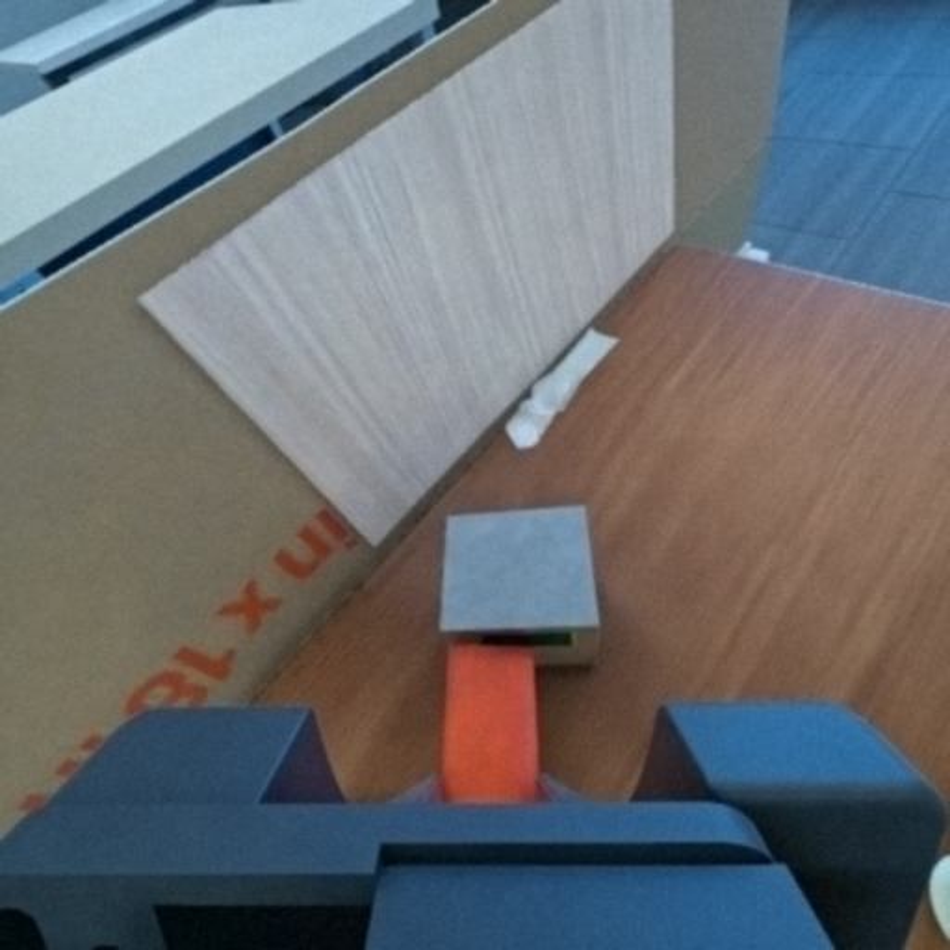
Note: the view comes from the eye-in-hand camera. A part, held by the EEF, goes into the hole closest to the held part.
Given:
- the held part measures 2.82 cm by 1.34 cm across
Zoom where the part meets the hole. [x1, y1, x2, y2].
[300, 560, 620, 880]
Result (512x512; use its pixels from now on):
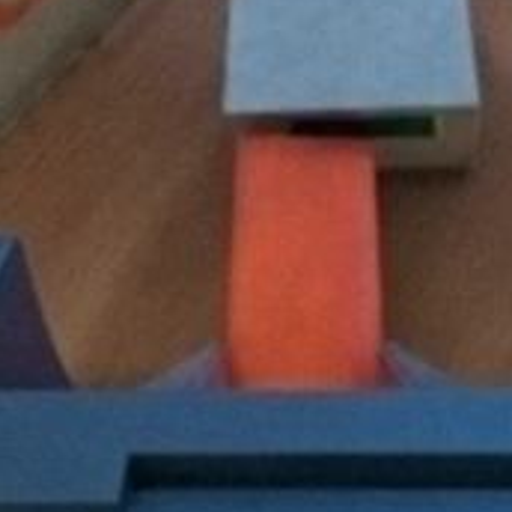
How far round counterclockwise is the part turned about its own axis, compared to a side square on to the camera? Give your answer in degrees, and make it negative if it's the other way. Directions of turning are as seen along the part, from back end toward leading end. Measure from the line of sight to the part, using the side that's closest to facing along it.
-2
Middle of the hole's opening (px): [357, 128]
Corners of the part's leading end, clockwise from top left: [238, 134], [373, 137], [366, 152], [240, 148]
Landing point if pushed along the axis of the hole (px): [304, 130]
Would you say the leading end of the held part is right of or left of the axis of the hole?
Left
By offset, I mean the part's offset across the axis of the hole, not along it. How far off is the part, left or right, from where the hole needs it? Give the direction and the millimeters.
11.3 mm left
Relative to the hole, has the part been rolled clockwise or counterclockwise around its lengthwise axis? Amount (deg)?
13 degrees clockwise
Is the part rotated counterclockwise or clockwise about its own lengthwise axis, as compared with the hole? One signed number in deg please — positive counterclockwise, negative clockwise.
-13
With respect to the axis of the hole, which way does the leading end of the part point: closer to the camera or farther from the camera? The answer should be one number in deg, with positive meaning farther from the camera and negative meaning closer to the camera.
1
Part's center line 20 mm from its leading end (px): [303, 247]
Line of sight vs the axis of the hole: 77 degrees
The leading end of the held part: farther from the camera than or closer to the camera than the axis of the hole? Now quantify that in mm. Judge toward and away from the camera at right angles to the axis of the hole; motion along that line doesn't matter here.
Hard to tell from this view: somewhere between 4.0 mm closer and 7.0 mm farther. A closer look or another angle would help.
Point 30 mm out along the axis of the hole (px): [362, 289]
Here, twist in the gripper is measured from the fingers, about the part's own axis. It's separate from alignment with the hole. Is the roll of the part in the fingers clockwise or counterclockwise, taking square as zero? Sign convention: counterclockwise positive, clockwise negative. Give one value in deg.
-2
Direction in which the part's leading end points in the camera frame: [0.02, -0.83, 0.55]
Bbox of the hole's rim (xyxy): [272, 115, 436, 140]
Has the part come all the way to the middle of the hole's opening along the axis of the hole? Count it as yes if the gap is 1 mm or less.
No
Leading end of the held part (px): [304, 143]
